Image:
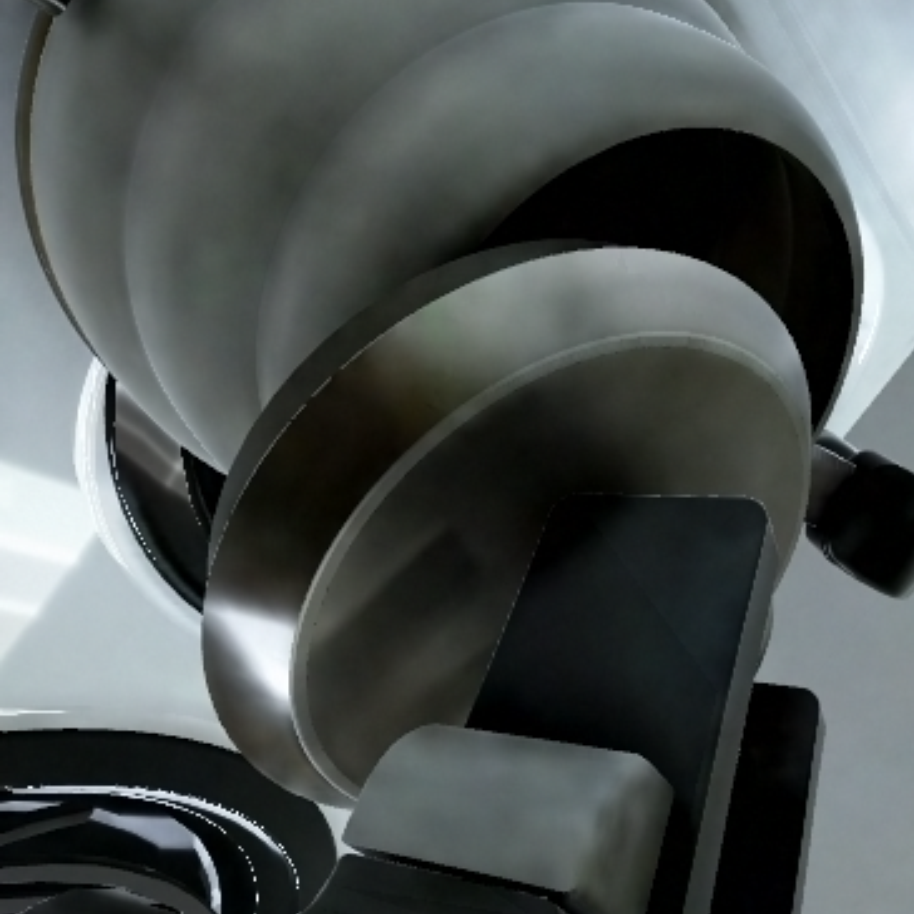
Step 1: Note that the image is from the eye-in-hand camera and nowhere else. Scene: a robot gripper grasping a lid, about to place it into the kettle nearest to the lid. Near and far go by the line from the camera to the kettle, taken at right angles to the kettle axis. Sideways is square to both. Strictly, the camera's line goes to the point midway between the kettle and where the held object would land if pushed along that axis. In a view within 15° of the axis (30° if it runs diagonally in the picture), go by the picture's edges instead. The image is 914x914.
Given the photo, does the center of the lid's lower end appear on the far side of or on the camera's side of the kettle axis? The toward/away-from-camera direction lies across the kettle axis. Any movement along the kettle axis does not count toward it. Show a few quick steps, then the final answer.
Leading end at (526, 521), kettle at (654, 404)
Gap along the axis ≈ 5.5 mm
Pushed straight in, it lands at (508, 500)
Its miss has a component of 39.3 px towards the camera
Scale that way ≈ 4.89 px/mm
Offset = 39.3 / 4.89 = 8.0 mm
Final answer: camera's side
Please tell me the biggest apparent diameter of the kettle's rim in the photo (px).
552 px
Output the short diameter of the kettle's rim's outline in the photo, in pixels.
381 px
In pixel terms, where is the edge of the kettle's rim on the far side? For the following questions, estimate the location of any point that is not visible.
(750, 518)
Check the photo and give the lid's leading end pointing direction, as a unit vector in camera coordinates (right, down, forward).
[-0.55, -0.50, 0.66]
